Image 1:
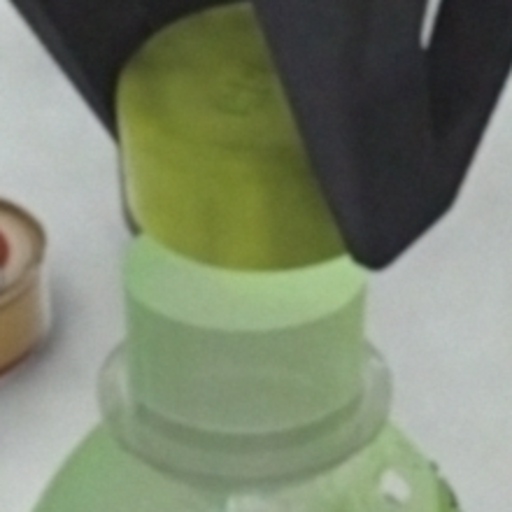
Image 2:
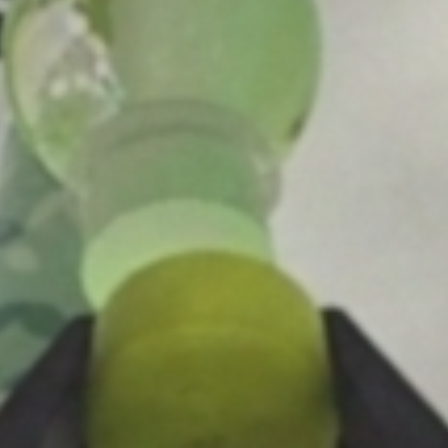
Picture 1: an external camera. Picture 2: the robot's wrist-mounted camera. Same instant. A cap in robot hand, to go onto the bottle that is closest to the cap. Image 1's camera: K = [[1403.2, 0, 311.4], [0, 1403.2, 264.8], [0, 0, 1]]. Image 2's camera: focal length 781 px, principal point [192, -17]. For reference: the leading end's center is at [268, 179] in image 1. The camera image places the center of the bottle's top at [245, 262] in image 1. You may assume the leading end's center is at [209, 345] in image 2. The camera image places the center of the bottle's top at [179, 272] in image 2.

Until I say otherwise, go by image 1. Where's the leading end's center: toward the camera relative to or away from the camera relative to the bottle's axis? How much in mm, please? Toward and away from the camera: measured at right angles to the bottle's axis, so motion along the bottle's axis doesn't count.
Away, 7.9 mm
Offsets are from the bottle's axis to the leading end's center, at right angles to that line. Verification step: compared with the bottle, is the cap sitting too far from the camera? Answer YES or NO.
YES
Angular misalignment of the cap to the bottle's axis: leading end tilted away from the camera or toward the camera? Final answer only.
Away
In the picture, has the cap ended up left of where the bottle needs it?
No
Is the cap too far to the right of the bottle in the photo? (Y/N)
Y
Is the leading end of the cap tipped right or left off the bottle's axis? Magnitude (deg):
Right, 2°
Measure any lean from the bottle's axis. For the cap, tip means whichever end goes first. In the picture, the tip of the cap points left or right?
right
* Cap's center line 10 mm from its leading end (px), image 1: [264, 102]
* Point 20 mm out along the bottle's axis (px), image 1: [243, 84]
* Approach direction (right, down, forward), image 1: [-0.02, 0.86, 0.51]
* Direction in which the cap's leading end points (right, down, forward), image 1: [0.02, 0.75, 0.66]
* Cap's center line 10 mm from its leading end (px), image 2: [210, 409]
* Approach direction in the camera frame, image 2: [-0.08, -0.48, 0.88]
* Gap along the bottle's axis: 5.6 mm
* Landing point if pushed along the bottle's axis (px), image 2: [205, 309]
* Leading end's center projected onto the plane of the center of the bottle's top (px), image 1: [268, 225]
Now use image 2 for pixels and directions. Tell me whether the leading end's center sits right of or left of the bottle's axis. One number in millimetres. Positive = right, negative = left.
2.9
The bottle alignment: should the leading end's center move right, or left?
Left
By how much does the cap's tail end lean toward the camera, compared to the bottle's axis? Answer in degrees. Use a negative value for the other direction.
10
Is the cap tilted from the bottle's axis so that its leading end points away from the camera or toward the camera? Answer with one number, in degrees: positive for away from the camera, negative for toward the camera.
10
